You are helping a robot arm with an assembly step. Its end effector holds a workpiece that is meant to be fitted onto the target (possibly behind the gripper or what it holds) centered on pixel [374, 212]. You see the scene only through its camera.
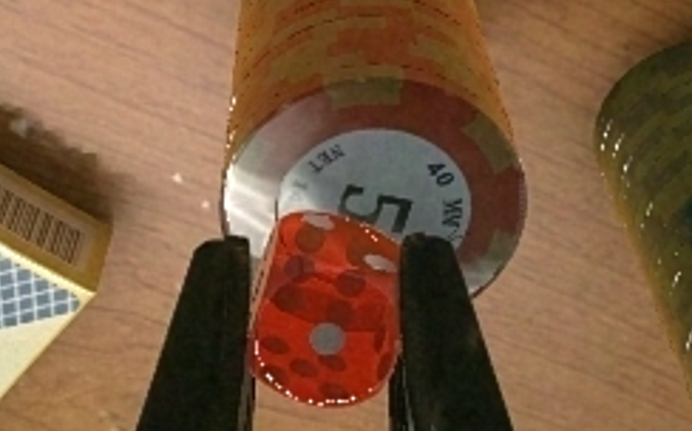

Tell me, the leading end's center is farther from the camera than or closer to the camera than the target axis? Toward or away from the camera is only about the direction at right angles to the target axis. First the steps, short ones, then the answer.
Leading end at [324, 276], target at [374, 212]
Gap along the axis ≈ 13.9 mm
Pushed straight on, it lands at [323, 206]
Its miss has a component of 8.1 px closer to the camera
Scale that way ≈ 6.44 px/mm
Offset = 8.1 / 6.44 = 1.3 mm
Final answer: closer
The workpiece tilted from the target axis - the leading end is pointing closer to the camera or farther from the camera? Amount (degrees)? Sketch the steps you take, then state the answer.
Leading end at [324, 276]
10 mm back along its center line: [326, 314]
If it were straight, that would be at [326, 334]
The difference has a component of 18.1 px closer to the camera
At about 7.17 px/mm, that's 18.1 / 7.17 = 2.5 mm
Its tail end leans asin(2.5 / 10) = 14° that way, so its leading end points farther from the camera
Final answer: 14° farther
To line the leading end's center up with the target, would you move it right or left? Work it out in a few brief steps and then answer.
Leading end at [324, 276], target at [374, 212]
Gap along the axis ≈ 13.9 mm
Pushed straight on, it lands at [323, 206]
Its miss has a component of 50.3 px left
Scale that way ≈ 7.79 px/mm
Offset = 50.3 / 7.79 = 6.5 mm
Final answer: right
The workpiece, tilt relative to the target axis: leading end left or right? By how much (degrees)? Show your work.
Leading end at [324, 276]
10 mm back along its center line: [326, 314]
If it were straight, that would be at [326, 334]
The difference has a component of 1.6 px right
At about 9.11 px/mm, that's 1.6 / 9.11 = 0.2 mm
Its tail end leans asin(0.2 / 10) = 1° that way, so its leading end points left
Final answer: 1° left
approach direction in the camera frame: [-0.04, -0.42, 0.91]
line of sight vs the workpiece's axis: 24°
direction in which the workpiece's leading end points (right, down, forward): [-0.05, -0.18, 0.98]
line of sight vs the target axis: 36°
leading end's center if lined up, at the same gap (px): [380, 281]
